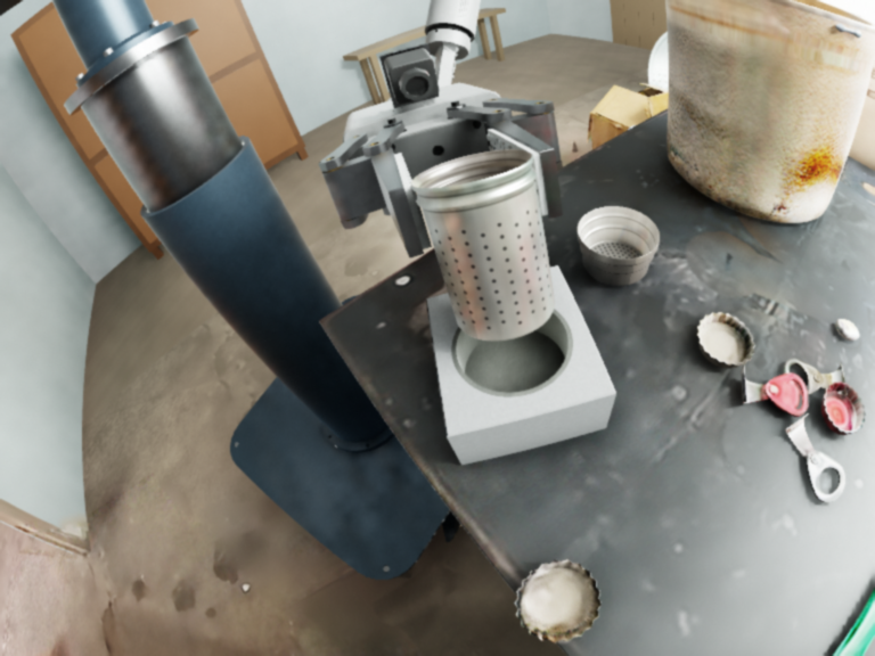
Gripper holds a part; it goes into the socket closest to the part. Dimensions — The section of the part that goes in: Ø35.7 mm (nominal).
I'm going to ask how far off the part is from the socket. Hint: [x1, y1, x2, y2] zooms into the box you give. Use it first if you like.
[300, 140, 660, 500]
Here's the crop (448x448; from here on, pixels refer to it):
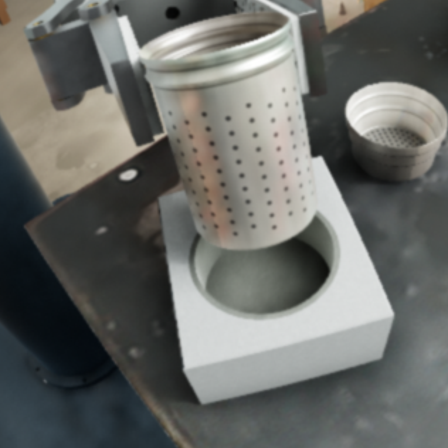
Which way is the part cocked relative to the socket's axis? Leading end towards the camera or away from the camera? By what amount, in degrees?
towards, 16 degrees
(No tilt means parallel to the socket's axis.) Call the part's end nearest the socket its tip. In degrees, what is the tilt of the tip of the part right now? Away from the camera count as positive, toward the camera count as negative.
-16°
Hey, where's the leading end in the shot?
(256, 214)
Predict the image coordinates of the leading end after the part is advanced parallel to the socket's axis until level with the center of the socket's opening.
(259, 232)
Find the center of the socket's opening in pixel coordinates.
(263, 252)
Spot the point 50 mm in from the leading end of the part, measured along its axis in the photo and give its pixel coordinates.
(216, 47)
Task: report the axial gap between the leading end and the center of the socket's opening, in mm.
8 mm
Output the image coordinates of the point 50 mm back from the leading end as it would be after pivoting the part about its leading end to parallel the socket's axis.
(231, 68)
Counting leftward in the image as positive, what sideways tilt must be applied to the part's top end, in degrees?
-3°
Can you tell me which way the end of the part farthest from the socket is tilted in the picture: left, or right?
Left
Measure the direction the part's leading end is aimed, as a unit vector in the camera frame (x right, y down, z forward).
[0.27, 0.79, 0.54]
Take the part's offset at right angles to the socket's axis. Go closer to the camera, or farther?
Closer.
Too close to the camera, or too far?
Too far.
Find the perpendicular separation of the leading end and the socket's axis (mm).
8 mm
